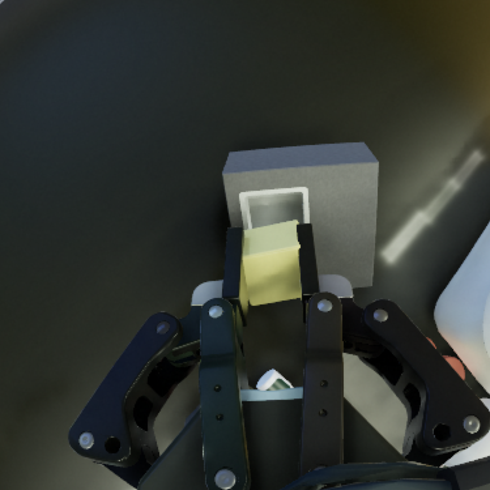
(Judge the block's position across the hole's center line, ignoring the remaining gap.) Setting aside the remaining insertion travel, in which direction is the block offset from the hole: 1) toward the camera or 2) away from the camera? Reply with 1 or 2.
2
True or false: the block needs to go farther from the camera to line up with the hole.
False
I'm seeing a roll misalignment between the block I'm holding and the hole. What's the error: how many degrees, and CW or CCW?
8° CCW
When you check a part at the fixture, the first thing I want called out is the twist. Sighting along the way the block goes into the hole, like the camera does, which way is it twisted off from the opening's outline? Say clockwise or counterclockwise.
counterclockwise
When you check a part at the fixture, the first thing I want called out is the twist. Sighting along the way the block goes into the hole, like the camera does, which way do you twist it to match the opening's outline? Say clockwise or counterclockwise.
clockwise
